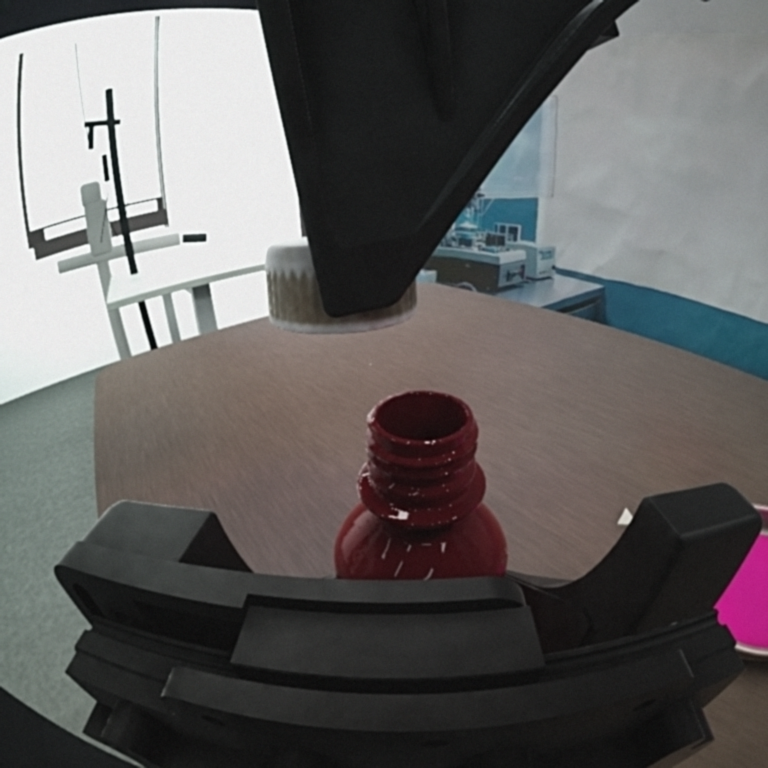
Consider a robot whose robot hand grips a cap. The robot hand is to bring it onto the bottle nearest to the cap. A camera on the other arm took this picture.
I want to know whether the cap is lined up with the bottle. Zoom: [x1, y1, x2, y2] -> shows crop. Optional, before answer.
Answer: [150, 120, 540, 510]
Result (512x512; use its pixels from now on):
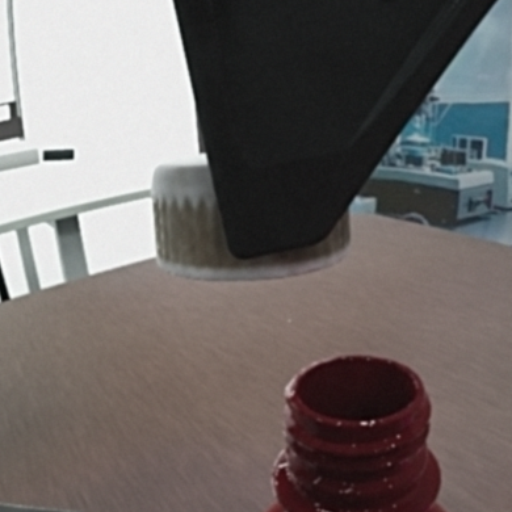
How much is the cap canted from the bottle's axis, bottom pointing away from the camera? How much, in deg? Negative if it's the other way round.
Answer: -1
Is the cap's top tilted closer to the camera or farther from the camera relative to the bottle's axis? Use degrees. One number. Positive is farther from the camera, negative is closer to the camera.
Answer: 1
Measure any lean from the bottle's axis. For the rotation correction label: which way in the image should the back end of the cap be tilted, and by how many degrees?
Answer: Left, 2°
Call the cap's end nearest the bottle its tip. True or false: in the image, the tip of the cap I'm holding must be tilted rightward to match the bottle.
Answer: True
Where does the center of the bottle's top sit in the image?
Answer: (357, 385)
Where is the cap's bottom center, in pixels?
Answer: (253, 251)
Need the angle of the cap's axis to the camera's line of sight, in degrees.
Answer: 75°
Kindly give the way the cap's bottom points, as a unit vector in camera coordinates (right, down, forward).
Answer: [0.02, 0.90, 0.43]
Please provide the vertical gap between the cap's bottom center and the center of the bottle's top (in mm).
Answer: 25.4 mm
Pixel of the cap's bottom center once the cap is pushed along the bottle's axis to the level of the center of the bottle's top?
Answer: (266, 391)
